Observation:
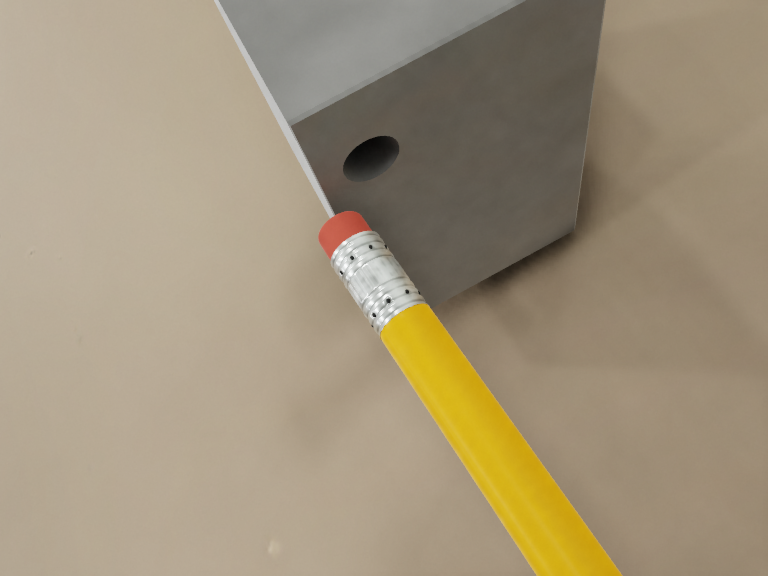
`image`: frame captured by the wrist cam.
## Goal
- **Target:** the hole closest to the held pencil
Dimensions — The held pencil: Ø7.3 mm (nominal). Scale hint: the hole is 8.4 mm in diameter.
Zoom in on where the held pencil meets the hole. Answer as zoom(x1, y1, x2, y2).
zoom(90, 50, 450, 410)
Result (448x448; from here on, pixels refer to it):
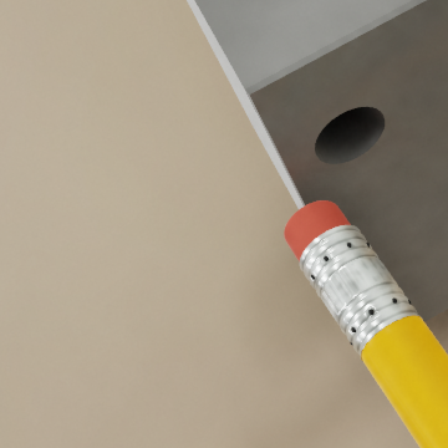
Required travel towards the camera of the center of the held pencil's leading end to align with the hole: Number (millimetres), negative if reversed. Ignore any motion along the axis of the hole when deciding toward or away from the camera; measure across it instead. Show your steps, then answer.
Leading end at (308, 219), hole at (350, 136)
Gap along the axis ≈ 6.3 mm
Pushed straight in, it lands at (285, 176)
Its miss has a component of 1.4 px further from the camera
Scale that way ≈ 5.38 px/mm
Offset = 1.4 / 5.38 = 0.3 mm
Answer: +0.3
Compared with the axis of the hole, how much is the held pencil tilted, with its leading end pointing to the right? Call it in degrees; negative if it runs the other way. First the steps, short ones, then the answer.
Leading end at (308, 219)
20 mm back along its center line: (409, 366)
If it were straight, that would be at (395, 374)
The difference has a component of 16.6 px to the right
At about 10.41 px/mm, that's 16.6 / 10.41 = 1.6 mm
Its back end leans asin(1.6 / 20) = 5° that way, so its leading end points to the left
Answer: -5
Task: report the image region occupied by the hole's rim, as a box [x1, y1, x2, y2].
[315, 106, 384, 164]
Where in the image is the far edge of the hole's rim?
(360, 156)
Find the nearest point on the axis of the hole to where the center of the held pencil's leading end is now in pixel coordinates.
(376, 178)
